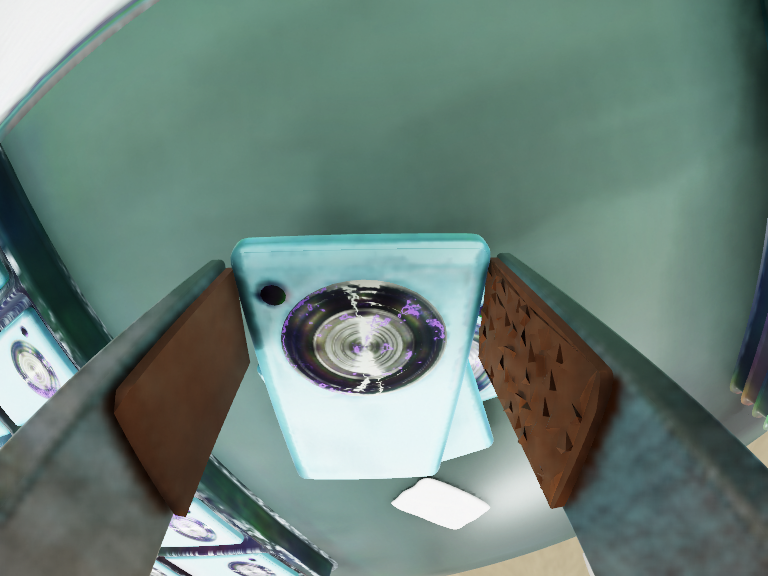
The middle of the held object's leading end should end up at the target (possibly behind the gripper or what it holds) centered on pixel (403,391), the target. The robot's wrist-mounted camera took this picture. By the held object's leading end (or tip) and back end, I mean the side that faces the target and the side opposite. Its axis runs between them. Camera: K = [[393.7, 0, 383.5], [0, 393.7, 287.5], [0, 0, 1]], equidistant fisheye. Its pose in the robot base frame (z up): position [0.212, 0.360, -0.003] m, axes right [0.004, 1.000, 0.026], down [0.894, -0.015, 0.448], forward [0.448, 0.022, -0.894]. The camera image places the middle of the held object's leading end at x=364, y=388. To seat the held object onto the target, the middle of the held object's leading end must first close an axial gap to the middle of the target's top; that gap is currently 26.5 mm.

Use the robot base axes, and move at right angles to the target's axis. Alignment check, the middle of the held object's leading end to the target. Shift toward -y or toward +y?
+y

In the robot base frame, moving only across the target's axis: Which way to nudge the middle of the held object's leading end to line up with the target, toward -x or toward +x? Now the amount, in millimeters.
25.0 mm +x

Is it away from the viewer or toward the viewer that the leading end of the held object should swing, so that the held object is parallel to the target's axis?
Away

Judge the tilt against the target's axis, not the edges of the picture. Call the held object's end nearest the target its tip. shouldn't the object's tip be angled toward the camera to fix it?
no

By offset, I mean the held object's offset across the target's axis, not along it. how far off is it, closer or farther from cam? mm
closer, 25.5 mm

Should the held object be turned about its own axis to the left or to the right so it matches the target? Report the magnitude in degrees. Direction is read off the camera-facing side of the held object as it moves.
21° left

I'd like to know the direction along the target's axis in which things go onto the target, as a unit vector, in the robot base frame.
[0.00, 0.00, -1.00]

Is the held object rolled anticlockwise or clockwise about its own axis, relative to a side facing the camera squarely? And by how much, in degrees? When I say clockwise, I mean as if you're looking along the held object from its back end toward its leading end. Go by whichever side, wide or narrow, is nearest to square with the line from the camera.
1° anticlockwise

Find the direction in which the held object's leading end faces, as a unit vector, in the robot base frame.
[-0.20, -0.02, -0.98]

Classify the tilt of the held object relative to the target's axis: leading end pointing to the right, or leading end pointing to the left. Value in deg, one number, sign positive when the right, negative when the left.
-1

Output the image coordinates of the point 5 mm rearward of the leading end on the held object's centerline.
x=364, y=401

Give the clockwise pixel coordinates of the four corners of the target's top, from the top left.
x=278, y=305, x=428, y=250, x=493, y=447, x=386, y=478

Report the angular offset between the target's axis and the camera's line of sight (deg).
42

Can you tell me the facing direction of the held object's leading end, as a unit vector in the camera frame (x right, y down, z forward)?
[-0.05, -0.62, 0.79]

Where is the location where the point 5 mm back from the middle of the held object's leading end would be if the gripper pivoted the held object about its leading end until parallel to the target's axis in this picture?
x=364, y=399

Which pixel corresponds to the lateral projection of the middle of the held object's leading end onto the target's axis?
x=408, y=441

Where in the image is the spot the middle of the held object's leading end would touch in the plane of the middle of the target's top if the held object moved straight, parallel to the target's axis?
x=365, y=338
